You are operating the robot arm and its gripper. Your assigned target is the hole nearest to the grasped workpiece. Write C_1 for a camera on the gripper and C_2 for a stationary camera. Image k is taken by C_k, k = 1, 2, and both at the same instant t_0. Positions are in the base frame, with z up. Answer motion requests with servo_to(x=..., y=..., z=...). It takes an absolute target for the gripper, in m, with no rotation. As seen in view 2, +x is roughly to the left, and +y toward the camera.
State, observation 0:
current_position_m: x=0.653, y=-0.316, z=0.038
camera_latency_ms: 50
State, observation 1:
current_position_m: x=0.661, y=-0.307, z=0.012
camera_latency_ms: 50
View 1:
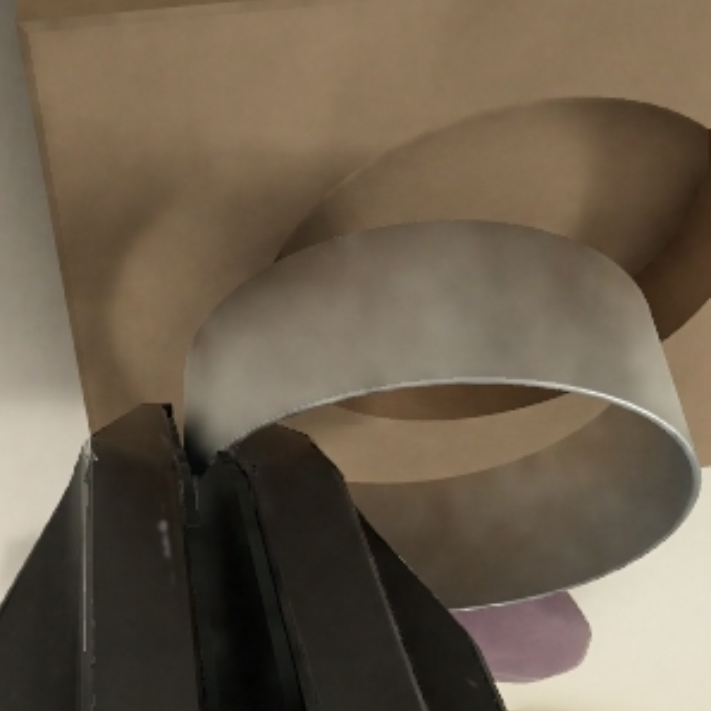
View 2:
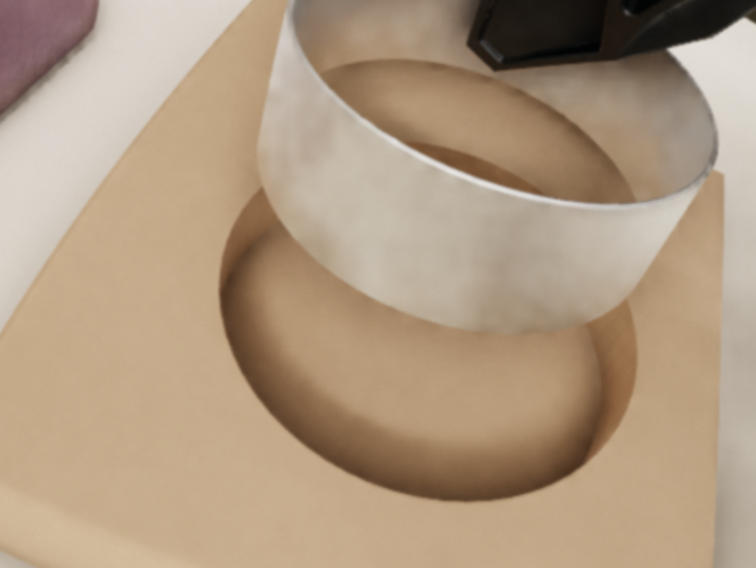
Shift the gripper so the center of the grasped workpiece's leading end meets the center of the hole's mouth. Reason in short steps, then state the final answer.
Now at x=0.661, y=-0.307, z=0.012
Move by x=-0.003, y=0.011, z=-0.009
x: 0.661 - 0.003 = 0.658
y: -0.307 + 0.011 = -0.296
z: 0.012 - 0.009 = 0.003
So: servo_to(x=0.658, y=-0.296, z=0.003)

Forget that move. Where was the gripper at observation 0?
x=0.653, y=-0.316, z=0.038
